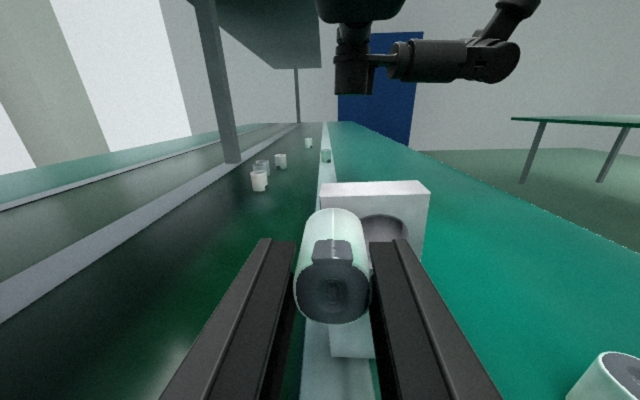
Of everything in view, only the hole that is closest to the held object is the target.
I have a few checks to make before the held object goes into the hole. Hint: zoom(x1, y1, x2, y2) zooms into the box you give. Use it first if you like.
zoom(250, 120, 470, 340)
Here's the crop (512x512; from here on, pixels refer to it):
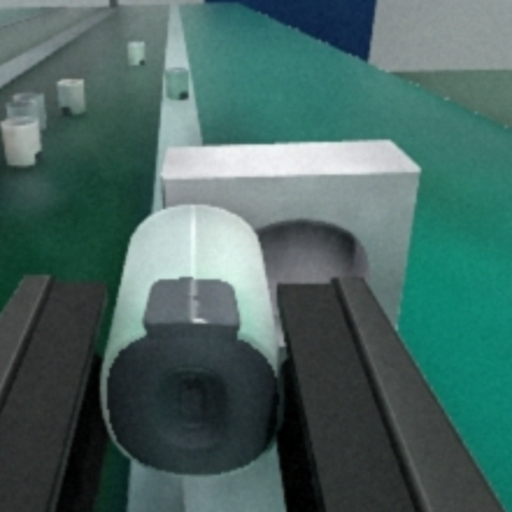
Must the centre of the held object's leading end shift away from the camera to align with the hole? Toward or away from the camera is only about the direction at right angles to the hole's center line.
yes
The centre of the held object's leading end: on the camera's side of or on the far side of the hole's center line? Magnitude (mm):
6.3 mm to the camera's side
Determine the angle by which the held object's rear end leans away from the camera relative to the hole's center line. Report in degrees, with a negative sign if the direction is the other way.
-0.1
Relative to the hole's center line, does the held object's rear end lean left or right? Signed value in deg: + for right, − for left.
0.9
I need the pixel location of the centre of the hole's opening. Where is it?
(296, 286)
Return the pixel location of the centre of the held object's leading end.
(194, 271)
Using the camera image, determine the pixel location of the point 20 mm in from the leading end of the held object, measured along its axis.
(192, 336)
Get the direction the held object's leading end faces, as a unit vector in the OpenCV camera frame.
[0.07, -0.39, 0.92]
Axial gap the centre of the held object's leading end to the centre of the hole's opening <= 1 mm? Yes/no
yes
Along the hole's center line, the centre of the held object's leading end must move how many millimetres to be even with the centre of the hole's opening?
0.3 mm
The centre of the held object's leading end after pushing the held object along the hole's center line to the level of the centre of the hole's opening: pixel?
(194, 270)
